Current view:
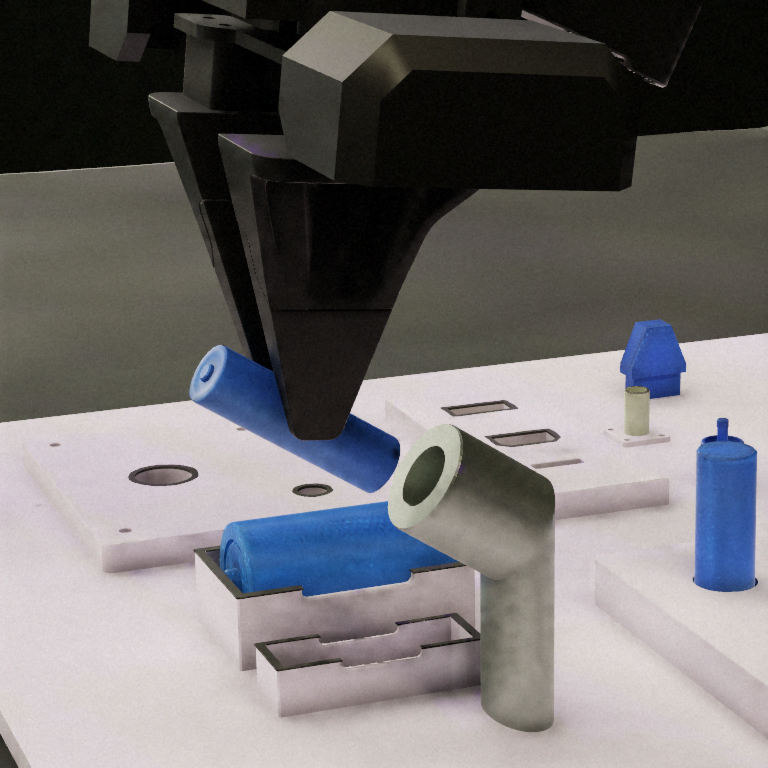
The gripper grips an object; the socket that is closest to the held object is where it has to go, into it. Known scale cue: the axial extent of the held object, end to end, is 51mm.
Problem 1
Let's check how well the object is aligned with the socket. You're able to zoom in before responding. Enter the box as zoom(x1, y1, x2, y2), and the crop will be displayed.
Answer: zoom(160, 290, 500, 630)
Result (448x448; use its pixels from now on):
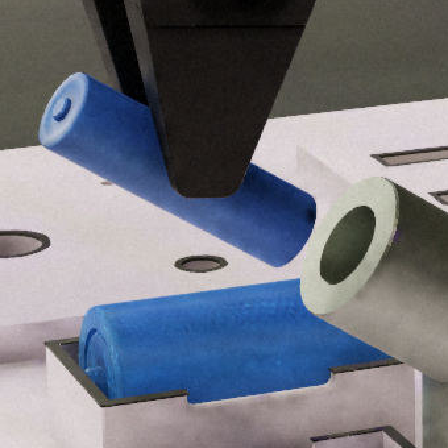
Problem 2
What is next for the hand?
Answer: Shift the object 2.6 mm toward the top of the picture and 2.0 mm away from the viewer. Then push it straight in.
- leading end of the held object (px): (293, 232)
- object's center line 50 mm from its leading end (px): (62, 110)
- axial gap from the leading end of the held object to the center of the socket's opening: 11.6 mm
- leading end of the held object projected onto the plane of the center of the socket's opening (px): (345, 260)
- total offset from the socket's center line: 3.3 mm
